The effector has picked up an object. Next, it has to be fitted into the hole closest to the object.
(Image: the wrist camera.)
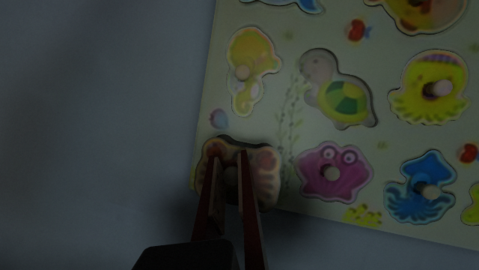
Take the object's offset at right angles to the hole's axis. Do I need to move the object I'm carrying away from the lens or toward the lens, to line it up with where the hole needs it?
I need to move it away from the lens.
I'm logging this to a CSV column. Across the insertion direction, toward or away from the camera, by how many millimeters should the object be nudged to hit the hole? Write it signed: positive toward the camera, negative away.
-3
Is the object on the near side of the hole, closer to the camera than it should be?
Yes
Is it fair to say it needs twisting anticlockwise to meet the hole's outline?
No
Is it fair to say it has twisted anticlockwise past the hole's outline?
Yes
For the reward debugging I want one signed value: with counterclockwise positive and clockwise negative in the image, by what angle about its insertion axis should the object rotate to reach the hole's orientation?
-3°
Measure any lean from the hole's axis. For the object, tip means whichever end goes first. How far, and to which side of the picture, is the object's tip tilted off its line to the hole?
7° to the right
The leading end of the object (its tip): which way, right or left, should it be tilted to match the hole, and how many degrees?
Left, 7°
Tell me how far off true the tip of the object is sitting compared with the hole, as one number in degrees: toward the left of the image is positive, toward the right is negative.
-7°
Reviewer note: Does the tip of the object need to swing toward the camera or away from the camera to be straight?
The tip needs to swing 13° toward the camera.
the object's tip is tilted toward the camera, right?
no
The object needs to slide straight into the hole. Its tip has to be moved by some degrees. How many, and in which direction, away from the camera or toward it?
13 degrees, toward the camera.
